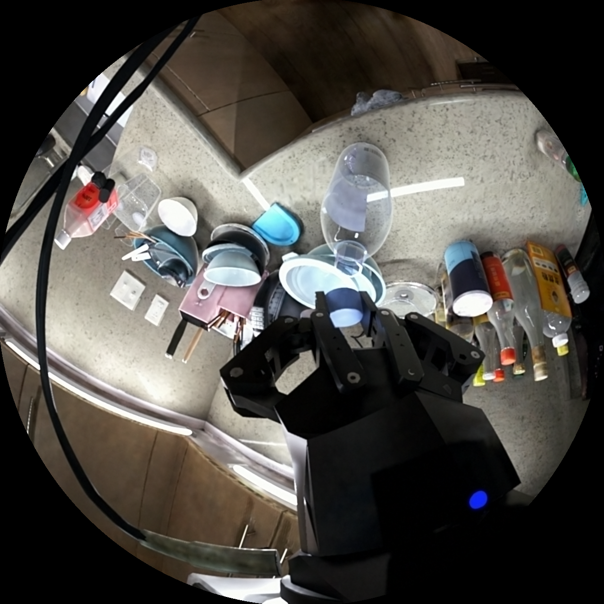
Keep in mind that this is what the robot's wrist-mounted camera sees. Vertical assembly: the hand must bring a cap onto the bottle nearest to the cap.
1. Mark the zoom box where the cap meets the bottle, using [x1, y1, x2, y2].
[290, 230, 390, 330]
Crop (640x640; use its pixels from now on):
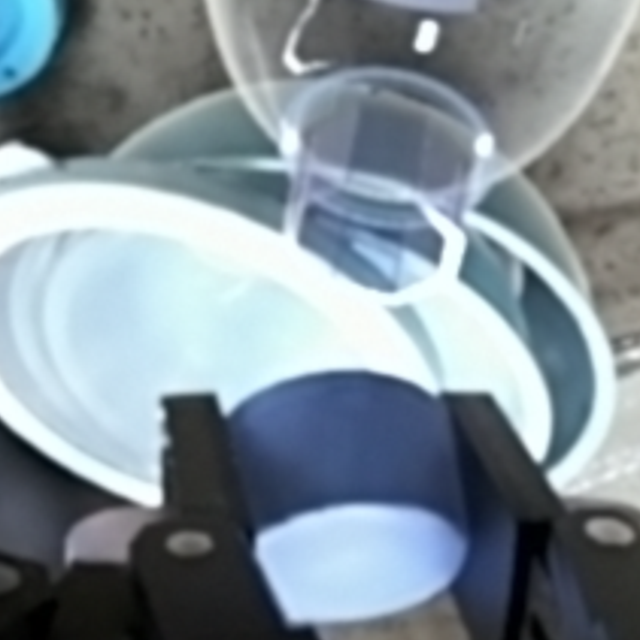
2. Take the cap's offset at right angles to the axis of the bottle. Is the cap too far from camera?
Yes
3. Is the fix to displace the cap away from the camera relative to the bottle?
No
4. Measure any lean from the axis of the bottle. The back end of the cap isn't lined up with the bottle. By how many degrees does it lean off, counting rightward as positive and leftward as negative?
+16°
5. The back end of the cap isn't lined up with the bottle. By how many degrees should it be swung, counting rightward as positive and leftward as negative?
-16°
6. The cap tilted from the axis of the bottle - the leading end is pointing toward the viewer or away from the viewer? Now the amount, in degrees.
away, 3°
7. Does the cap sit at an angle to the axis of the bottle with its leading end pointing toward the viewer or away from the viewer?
away
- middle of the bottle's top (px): [370, 244]
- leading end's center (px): [332, 439]
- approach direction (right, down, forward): [0.26, -0.84, 0.48]
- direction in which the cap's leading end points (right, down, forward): [0.00, -0.83, 0.56]
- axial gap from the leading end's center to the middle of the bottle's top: 26 mm
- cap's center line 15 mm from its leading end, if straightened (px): [310, 542]
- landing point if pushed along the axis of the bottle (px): [362, 282]
